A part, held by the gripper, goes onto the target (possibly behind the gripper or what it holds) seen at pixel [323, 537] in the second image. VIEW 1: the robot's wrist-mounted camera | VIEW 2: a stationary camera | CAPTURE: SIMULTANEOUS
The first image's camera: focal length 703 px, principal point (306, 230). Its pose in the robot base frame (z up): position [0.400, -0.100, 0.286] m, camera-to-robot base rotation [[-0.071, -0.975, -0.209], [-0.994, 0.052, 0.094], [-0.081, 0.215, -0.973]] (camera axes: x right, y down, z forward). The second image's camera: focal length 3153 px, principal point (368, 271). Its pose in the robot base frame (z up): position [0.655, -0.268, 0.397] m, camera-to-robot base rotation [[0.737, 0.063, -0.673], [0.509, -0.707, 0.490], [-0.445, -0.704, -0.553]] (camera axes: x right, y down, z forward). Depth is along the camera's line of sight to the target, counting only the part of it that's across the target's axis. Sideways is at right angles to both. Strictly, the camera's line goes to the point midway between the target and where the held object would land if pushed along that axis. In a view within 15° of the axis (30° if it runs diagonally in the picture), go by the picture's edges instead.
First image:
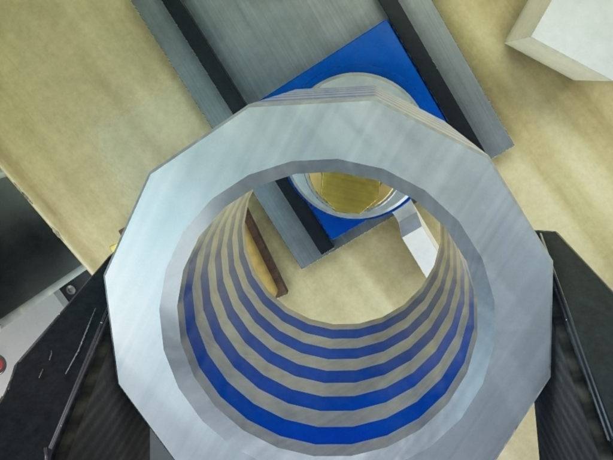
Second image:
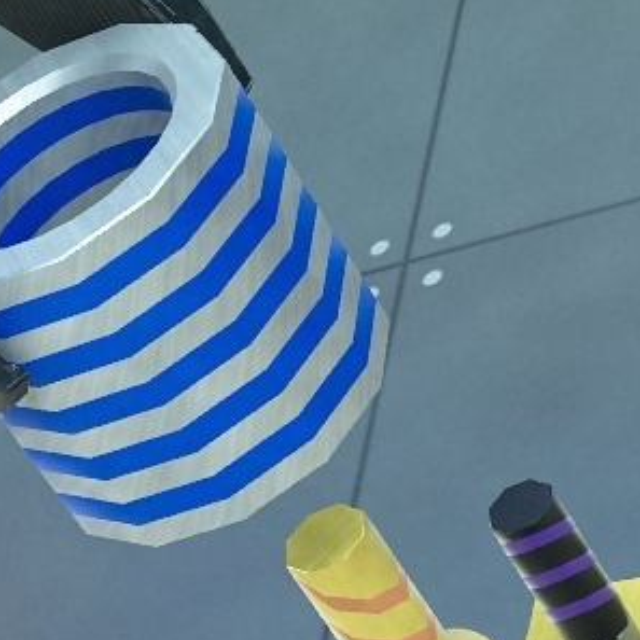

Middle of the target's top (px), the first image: (350, 185)
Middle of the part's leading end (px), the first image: (341, 229)
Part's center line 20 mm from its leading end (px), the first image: (335, 263)
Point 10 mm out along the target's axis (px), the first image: (349, 193)
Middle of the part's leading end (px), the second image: (223, 406)
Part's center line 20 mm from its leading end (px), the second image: (146, 294)
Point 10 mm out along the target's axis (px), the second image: (288, 485)
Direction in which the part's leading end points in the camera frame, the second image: [0.45, 0.71, 0.54]
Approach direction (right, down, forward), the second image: [0.45, 0.70, 0.55]
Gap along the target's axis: 23.0 mm
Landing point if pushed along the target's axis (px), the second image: (307, 527)
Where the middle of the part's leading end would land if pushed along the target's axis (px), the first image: (345, 204)

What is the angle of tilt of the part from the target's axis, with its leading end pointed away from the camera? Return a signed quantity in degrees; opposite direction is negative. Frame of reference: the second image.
-1

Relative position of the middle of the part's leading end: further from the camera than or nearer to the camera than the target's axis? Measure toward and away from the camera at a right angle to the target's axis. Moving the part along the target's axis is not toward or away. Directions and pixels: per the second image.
Further

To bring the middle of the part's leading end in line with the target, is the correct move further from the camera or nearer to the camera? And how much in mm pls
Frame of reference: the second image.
3.8 mm nearer

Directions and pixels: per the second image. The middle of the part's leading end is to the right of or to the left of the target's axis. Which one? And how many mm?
1.0 mm left

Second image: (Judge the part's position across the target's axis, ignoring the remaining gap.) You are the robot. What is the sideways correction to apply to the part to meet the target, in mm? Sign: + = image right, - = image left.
+1.0 mm

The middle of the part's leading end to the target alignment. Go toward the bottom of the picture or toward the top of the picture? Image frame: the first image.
Up

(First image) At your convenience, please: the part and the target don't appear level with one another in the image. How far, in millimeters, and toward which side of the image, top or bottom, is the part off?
Toward the bottom, 3.8 mm
